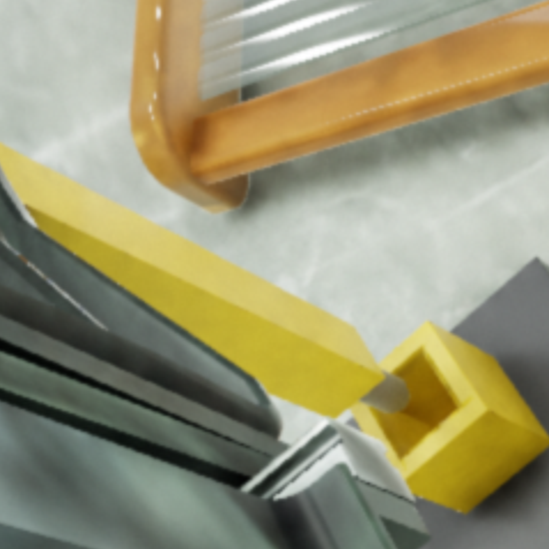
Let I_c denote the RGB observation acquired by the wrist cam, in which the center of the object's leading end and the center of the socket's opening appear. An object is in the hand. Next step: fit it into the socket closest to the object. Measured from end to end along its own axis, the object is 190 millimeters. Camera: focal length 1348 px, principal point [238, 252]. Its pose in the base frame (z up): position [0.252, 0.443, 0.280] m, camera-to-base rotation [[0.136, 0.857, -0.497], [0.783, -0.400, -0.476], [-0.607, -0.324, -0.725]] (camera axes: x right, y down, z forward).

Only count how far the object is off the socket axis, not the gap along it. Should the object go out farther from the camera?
No

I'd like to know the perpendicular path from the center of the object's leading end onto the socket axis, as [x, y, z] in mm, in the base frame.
[1.5, 2.2, 0.0]

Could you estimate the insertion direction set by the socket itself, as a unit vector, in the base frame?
[0.00, 0.00, -1.00]

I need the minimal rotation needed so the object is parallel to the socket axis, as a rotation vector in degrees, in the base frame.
[1, -2, 0]

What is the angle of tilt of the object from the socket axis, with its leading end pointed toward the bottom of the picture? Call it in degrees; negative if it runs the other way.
-0.3

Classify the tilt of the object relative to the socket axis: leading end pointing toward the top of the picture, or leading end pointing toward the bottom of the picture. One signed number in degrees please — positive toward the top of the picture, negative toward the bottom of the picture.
0.3

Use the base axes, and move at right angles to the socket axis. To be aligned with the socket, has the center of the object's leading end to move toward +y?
Yes

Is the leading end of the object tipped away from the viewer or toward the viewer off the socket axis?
Away

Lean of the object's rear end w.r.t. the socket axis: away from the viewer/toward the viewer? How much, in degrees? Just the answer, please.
2.3 degrees toward

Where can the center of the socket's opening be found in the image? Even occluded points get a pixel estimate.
[411, 402]

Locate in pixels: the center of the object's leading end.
[398, 398]

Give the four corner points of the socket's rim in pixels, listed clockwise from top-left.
[365, 397], [421, 348], [460, 407], [401, 457]

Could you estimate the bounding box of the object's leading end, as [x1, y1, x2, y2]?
[384, 382, 412, 413]

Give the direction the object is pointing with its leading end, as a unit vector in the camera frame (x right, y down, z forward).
[0.58, 0.31, 0.75]

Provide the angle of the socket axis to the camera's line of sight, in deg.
34.2

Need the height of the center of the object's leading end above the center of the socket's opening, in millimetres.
1.2

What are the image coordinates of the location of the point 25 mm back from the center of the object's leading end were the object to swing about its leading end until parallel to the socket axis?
[333, 367]

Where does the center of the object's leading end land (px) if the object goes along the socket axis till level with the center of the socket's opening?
[401, 399]
